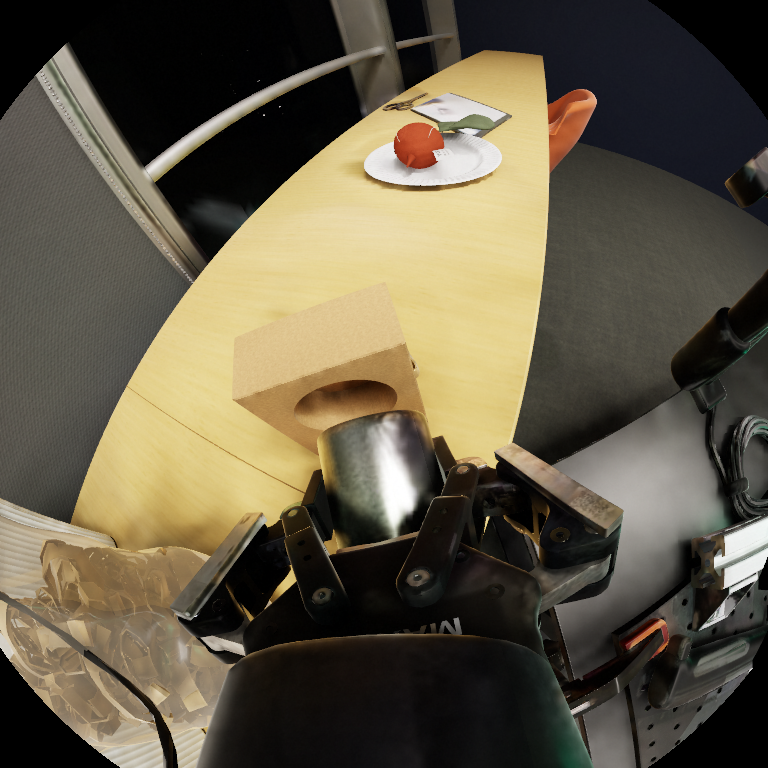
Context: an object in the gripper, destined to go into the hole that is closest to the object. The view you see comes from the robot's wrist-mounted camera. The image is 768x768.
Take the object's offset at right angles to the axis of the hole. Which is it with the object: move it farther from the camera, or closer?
Move it farther from the camera, 10.4 mm.
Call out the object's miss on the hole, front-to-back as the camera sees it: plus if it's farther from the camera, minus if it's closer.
-10.4 mm
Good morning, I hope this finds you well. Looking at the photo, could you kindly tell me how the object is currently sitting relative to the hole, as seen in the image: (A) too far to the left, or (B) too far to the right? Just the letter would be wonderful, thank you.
B
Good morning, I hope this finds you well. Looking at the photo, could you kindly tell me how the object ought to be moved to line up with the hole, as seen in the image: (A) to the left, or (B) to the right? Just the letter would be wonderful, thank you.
A
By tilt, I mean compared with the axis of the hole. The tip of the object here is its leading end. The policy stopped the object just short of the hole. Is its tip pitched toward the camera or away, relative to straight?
Its tip is pitched toward the camera.
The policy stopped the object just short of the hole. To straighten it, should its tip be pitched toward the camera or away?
Its tip should be pitched away from the camera.
